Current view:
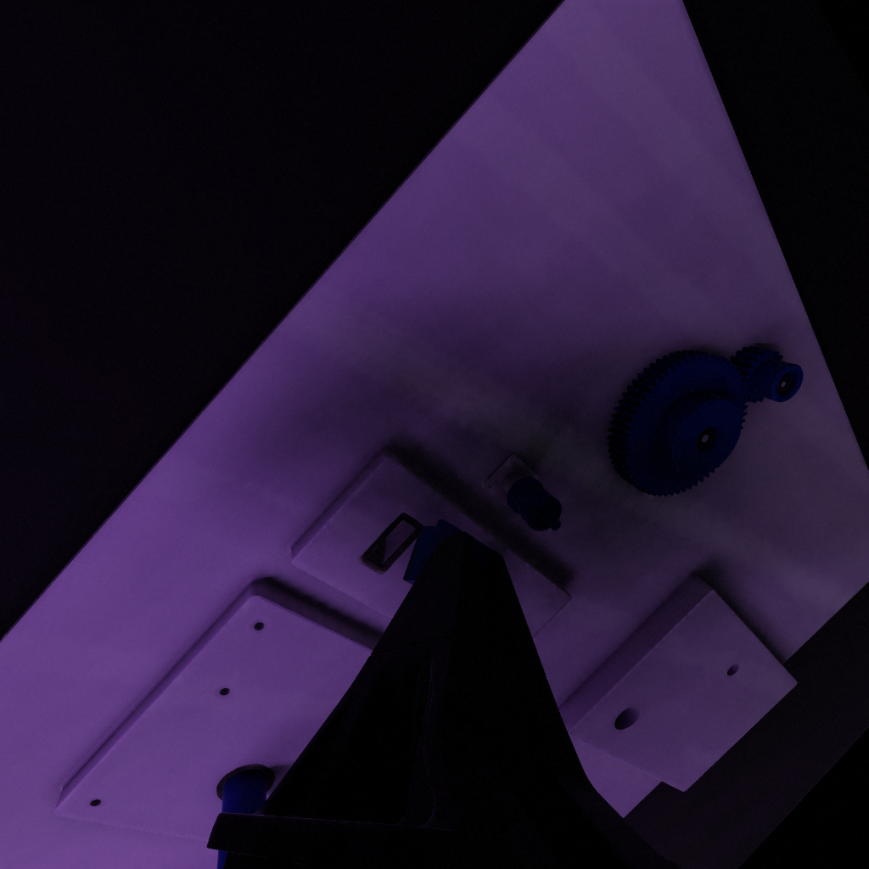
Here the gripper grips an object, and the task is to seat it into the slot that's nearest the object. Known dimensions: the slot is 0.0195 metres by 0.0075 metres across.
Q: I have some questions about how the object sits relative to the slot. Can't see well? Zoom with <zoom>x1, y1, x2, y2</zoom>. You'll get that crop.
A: <zoom>310, 450, 490, 630</zoom>
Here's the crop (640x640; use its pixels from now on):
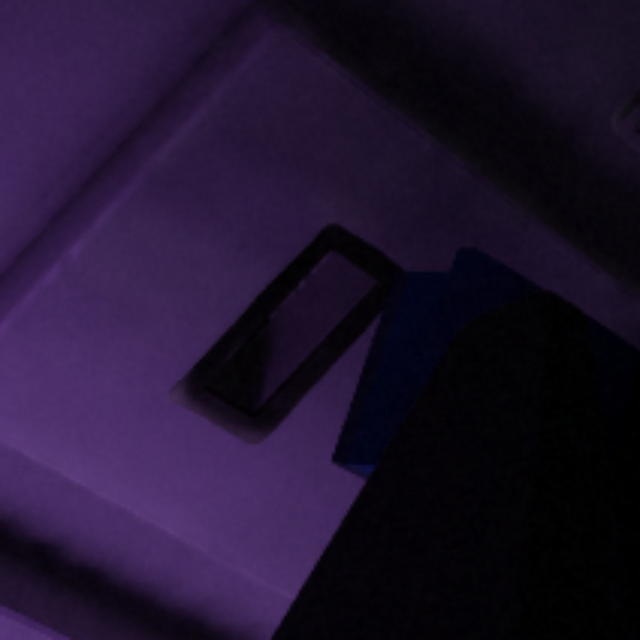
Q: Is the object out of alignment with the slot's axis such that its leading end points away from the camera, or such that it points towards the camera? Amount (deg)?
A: 20° away
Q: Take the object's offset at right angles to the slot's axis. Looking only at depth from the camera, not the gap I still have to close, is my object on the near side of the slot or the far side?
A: It's on the near side.
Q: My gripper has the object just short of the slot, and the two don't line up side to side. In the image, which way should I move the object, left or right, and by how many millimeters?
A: Left, 6.8 mm
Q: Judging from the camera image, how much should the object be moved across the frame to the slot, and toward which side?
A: 6.8 mm toward the left
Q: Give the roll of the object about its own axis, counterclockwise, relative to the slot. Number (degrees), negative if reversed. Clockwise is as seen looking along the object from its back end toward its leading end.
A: +3
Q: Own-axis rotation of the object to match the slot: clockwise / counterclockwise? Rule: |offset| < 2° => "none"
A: clockwise
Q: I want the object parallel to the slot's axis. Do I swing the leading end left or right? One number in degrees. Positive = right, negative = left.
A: +33
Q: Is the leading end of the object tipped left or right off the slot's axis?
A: left
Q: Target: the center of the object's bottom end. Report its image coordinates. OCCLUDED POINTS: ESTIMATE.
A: (389, 378)
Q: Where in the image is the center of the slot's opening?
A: (292, 335)
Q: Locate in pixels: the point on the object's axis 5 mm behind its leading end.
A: (424, 380)
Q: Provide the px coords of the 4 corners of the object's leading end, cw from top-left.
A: (396, 271), (443, 301), (382, 489), (329, 462)
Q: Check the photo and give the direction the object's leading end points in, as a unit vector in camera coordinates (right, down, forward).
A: [-0.66, 0.17, 0.73]
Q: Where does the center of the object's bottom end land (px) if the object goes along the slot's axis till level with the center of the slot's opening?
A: (345, 285)
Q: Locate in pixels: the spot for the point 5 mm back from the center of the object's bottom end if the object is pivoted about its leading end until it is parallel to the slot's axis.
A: (404, 412)
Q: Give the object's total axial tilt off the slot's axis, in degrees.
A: 38
